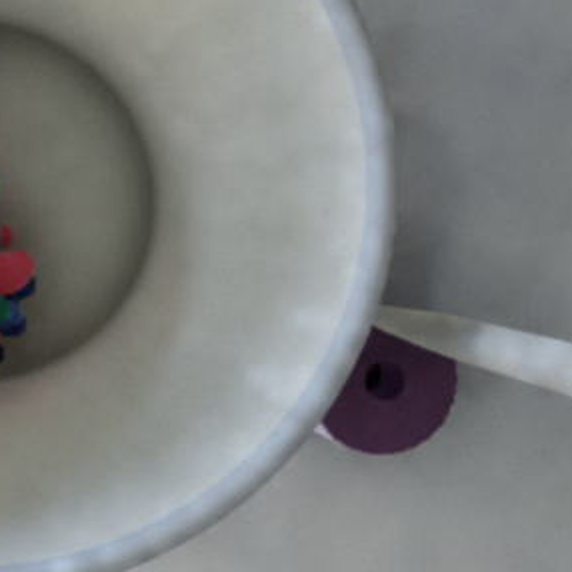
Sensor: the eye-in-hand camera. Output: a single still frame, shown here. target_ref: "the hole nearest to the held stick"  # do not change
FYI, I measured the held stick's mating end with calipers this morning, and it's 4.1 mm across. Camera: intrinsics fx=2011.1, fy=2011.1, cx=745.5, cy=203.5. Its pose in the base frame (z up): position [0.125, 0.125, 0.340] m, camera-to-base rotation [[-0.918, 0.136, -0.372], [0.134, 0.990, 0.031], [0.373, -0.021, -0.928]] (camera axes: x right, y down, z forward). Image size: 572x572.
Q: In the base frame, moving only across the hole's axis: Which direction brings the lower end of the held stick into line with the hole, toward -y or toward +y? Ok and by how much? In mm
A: +y, 10.1 mm

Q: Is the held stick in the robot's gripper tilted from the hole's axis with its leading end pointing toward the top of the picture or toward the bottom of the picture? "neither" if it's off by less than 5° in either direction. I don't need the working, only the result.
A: neither

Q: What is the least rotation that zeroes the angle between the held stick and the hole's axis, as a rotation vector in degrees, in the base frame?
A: [1, -1, 0]

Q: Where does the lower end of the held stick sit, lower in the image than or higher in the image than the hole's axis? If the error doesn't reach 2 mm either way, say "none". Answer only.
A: higher

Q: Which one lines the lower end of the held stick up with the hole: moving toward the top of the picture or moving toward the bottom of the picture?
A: down

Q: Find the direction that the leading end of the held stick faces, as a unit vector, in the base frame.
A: [-0.01, -0.02, -1.00]

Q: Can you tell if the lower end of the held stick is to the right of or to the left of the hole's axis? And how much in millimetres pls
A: left, 2.1 mm

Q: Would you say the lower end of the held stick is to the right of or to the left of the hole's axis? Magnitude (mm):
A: left, 2.1 mm
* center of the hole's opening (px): (385, 380)
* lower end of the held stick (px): (379, 316)
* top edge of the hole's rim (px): (385, 360)
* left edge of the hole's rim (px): (364, 381)
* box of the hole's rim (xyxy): [365, 360, 405, 401]
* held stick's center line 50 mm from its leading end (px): (459, 338)
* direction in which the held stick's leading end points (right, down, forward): [-0.37, 0.00, 0.93]
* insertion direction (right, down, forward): [-0.37, 0.02, 0.93]
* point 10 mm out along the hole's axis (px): (399, 385)

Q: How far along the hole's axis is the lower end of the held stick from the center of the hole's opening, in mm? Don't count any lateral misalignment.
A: Unclear when looking along the axis: about 0 to 25 mm. A side view would settle it.
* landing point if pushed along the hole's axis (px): (371, 315)
